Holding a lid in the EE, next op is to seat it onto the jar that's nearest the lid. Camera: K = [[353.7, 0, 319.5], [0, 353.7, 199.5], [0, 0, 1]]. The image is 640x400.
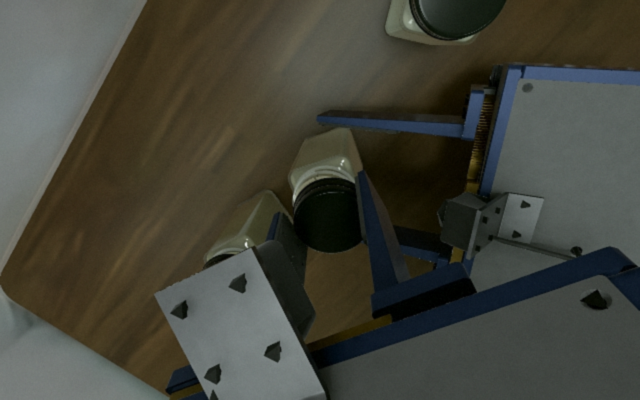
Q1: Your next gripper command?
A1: Tilt the lid's tail end 5 degrees left and 7 degrees to the near side, pivoting on its leading end. Move the lid 4 mm left. Then guide it straight on.
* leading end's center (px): (331,210)
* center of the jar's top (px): (325,206)
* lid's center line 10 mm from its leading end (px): (332,221)
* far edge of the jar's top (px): (321,234)
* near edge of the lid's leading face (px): (336,177)
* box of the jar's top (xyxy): [293, 175, 357, 234]
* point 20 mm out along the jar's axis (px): (322,222)
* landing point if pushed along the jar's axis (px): (332,206)
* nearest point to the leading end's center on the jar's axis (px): (324,210)
